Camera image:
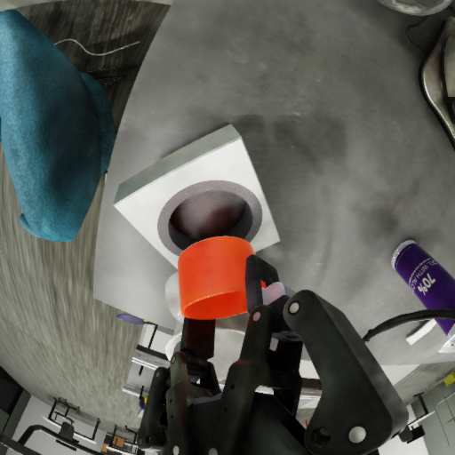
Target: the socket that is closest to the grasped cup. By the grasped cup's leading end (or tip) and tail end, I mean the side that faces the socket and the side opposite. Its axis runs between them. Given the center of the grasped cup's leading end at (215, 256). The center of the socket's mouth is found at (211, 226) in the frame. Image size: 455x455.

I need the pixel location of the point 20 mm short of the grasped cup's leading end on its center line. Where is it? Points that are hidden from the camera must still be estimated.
(221, 284)

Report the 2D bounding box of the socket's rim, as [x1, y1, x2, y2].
[168, 190, 252, 255]

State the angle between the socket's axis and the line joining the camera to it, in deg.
43

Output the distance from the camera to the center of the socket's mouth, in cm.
14.7 cm

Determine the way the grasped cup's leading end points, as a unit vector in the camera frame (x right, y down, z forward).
[-0.20, -0.79, 0.58]

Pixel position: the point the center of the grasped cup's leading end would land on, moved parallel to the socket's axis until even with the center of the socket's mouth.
(212, 242)

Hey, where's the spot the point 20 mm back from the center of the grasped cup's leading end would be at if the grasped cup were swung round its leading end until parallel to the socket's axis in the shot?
(221, 281)

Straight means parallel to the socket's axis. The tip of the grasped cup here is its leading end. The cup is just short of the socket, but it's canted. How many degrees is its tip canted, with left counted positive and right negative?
-2°

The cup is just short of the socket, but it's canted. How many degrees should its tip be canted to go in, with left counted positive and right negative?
+2°

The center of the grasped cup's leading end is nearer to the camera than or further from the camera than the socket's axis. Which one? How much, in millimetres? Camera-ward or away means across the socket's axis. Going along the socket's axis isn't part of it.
15.1 mm further

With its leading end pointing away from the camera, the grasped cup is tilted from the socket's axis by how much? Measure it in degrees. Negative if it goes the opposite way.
-10

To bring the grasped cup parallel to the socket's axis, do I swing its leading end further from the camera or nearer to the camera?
further
